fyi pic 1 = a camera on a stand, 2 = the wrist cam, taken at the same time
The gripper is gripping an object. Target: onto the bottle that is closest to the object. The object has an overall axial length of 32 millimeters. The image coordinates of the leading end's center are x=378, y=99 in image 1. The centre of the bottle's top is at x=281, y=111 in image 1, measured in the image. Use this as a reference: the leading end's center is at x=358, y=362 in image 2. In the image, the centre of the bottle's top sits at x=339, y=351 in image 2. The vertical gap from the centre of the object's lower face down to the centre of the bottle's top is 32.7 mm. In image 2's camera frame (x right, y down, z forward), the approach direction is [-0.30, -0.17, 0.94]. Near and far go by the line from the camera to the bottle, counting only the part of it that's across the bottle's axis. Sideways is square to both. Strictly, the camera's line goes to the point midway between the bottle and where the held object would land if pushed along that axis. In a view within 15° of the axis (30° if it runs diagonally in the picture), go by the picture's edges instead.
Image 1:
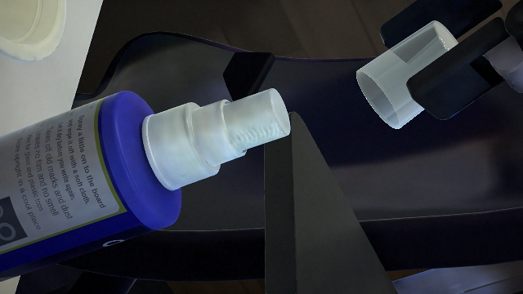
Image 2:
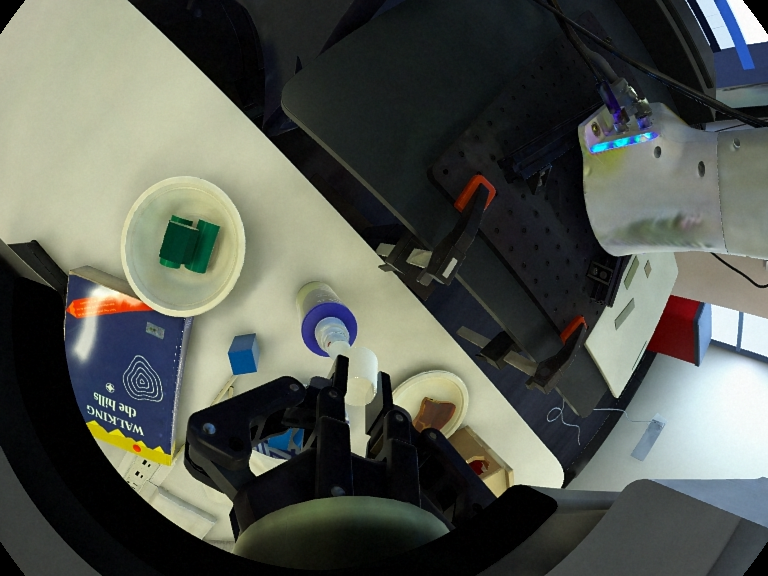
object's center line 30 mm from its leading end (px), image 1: x=449, y=48
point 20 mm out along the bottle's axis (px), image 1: x=335, y=92
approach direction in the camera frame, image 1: [-0.91, 0.32, 0.27]
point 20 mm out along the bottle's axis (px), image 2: x=344, y=361
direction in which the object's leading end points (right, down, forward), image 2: [-0.05, -0.32, 0.95]
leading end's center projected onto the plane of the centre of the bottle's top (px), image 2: x=348, y=345
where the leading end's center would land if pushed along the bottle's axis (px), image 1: x=290, y=130
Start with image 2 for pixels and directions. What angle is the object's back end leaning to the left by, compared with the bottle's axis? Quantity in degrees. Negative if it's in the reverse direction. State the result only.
17
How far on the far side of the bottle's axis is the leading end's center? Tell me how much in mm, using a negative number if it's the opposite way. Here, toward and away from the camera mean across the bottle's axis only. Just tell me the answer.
-0.6
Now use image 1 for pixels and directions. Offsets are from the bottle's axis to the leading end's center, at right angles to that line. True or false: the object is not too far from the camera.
False
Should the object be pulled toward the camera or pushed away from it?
pulled
